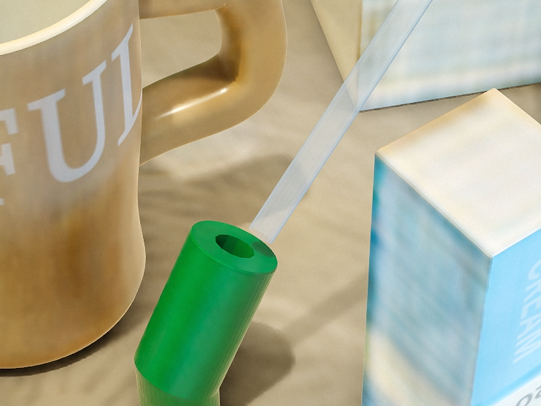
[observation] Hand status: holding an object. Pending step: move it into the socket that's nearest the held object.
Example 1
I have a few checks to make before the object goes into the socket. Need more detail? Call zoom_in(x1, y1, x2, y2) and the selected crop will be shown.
zoom_in(190, 110, 340, 260)
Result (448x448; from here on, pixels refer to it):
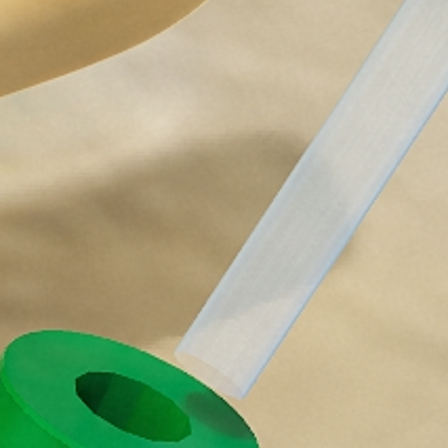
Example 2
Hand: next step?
Swing the object's rear end 8° left and 11° towards the camera, pivoting on its leading end. Move the object 5.2 mm left and 3.2 mm towards the camera. Then guide it straight in.
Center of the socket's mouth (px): x=133, y=406
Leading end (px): x=209, y=375
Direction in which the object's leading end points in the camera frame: [-0.54, 0.82, 0.19]
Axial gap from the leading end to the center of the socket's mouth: 4.8 mm
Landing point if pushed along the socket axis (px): x=189, y=417
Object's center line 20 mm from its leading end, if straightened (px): x=294, y=193
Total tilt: 13°
